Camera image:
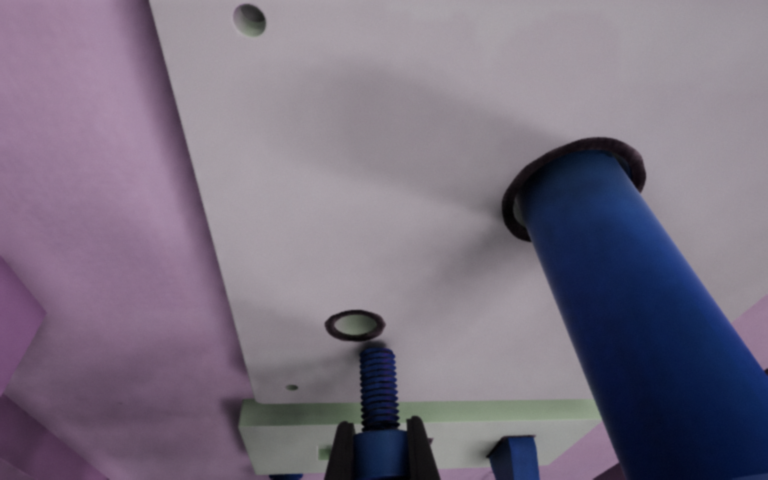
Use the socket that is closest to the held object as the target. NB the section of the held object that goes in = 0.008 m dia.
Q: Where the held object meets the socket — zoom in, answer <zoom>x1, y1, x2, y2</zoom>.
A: <zoom>240, 220, 500, 480</zoom>
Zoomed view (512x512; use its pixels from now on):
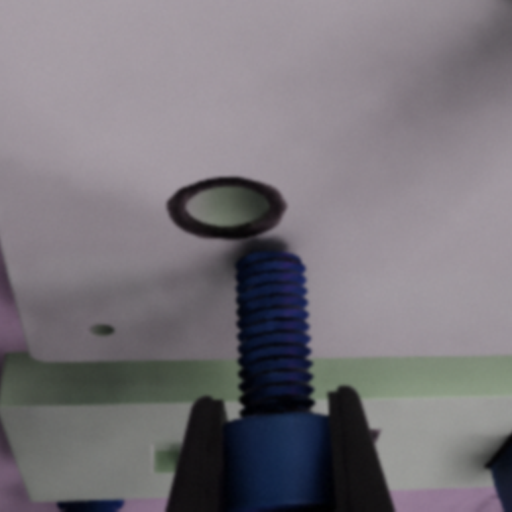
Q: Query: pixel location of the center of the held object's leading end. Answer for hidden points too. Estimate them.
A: (270, 263)
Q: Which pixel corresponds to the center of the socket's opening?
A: (227, 210)
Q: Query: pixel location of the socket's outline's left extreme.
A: (184, 211)
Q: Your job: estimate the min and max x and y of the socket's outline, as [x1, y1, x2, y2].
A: [185, 186, 269, 231]
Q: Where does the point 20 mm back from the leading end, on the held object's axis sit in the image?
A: (280, 456)
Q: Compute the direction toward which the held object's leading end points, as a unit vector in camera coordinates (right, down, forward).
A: [-0.06, -0.83, 0.55]
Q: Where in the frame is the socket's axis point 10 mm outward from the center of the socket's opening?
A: (228, 296)
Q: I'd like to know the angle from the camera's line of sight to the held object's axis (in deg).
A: 71°
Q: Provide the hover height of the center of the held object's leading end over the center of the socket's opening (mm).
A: 1.8 mm
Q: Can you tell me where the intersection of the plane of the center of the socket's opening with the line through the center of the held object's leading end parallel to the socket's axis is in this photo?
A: (269, 249)
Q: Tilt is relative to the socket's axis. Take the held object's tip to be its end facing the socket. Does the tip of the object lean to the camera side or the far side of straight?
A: It leans to the camera side, by 9°.
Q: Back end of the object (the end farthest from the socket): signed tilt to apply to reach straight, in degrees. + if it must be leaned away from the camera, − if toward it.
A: -9°
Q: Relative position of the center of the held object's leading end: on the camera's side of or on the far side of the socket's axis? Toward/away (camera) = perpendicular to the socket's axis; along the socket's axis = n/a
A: Far side
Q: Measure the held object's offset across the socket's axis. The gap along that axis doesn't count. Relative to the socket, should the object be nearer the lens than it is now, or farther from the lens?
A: Nearer
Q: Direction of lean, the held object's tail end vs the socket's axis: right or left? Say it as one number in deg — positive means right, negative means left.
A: 0
